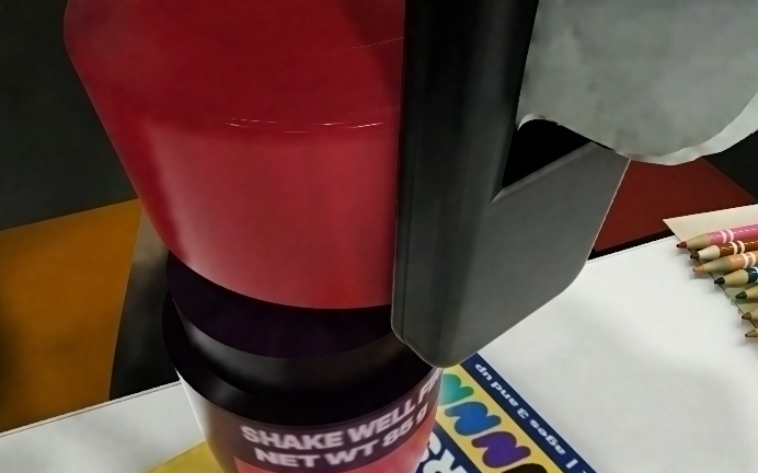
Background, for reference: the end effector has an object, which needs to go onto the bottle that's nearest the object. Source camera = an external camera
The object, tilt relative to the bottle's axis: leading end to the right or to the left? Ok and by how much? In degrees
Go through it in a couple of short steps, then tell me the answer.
Leading end at (349, 147)
10 mm back along its center line: (342, 67)
If it were straight, that would be at (348, 63)
The difference has a component of 6.5 px to the left
At about 9.44 px/mm, that's 6.5 / 9.44 = 0.7 mm
Its back end leans asin(0.7 / 10) = 4° that way, so its leading end points to the right
=> 4° right
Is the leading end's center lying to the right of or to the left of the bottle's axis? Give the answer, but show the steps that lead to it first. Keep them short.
Leading end at (349, 147), bottle at (303, 250)
Gap along the axis ≈ 21.6 mm
Pushed straight on, it lands at (352, 274)
Its miss has a component of 46.7 px to the right
Scale that way ≈ 6.54 px/mm
Offset = 46.7 / 6.54 = 7.1 mm
=> right
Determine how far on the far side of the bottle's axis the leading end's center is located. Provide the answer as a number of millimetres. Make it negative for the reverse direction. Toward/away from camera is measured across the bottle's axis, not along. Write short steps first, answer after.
Leading end at (349, 147), bottle at (303, 250)
Gap along the axis ≈ 21.6 mm
Pushed straight on, it lands at (352, 274)
Its miss has a component of 27.1 px nearer to the camera
Scale that way ≈ 4.59 px/mm
Offset = 27.1 / 4.59 = 5.9 mm
=> -5.9
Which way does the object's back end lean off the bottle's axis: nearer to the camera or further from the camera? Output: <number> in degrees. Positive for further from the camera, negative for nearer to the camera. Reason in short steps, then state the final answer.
If it were straight, the object would be seen about 57° from end-on
It's seen about 53° from end-on
Its back end leans 57 - 53 = 4° nearer to the camera, so its leading end points further from the camera
=> -4
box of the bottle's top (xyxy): [165, 168, 439, 359]
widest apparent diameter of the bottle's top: 275 px
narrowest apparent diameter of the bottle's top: 189 px
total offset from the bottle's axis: 9.3 mm
